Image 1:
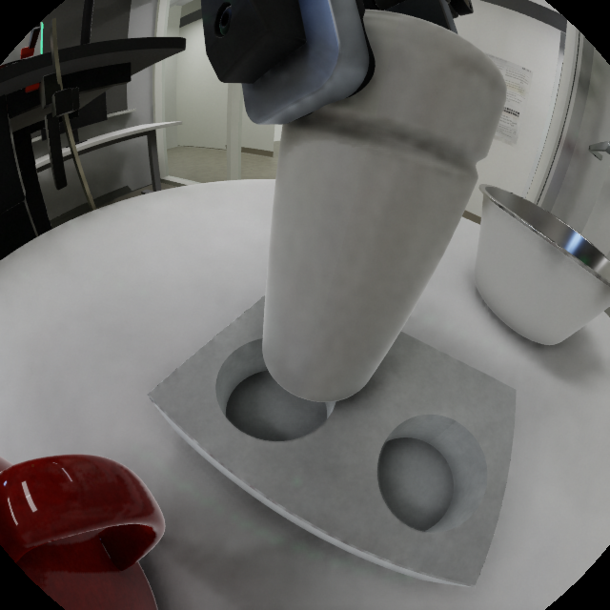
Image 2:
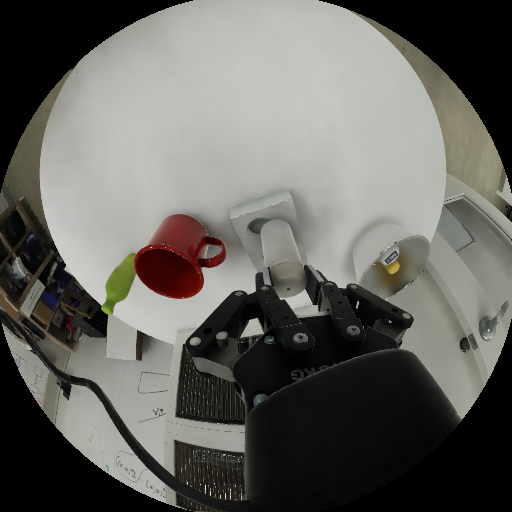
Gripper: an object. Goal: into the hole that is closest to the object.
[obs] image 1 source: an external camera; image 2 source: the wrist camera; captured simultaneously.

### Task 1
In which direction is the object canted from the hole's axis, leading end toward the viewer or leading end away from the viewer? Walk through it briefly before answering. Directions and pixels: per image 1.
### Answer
If it were straight, the object would be seen about 38° from end-on
It's seen about 37° from end-on
Its rear end leans 38 - 37 = 1° toward the viewer, so its leading end points away from the viewer
=> Away
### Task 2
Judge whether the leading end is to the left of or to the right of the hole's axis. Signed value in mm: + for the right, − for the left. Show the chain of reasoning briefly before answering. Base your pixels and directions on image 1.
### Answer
Leading end at [318, 354], hole at [276, 383]
Gap along the axis ≈ 1.7 mm
Pushed straight in, it lands at [317, 357]
Its miss has a component of 37.5 px to the right
Scale that way ≈ 3.14 px/mm
Offset = 37.5 / 3.14 = 11.9 mm
=> 11.9
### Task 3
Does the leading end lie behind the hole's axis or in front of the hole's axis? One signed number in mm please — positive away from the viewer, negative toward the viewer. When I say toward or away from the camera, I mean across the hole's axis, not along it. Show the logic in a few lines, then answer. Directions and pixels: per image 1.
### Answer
Image 1: leading end at [318, 354], hole at [276, 383]
Image 2: leading end at [275, 230], hole at [261, 230]
Let g be the gap along the axis, d the offset away from image 1's camera, and s the offset to the right in image 1
s ≈ 12.0 mm
In image 1 it looks 9.8 mm out along the axis: 0.52 g + 0.85 d - 0.12 s = 9.8
In image 2 it looks 1.9 mm out along the axis: 0.55 g - 0.54 d + 0.63 s = 1.9
Solving: g = 1.7 mm, d = 12.2 mm
=> 12.2
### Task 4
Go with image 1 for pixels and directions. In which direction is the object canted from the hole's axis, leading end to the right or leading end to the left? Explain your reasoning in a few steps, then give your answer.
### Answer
Leading end at [318, 354]
50 mm back along its center line: [362, 212]
If it were straight, that would be at [347, 206]
The difference has a component of 14.8 px to the right
At about 4.72 px/mm, that's 14.8 / 4.72 = 3.1 mm
Its rear end leans asin(3.1 / 50) = 4° that way, so its leading end points to the left
=> Left
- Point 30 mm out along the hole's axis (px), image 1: [278, 312]
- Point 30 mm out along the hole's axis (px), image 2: [263, 245]
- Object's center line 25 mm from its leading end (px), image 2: [278, 244]
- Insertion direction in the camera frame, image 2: [-0.04, -0.66, 0.75]
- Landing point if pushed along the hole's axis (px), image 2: [275, 230]
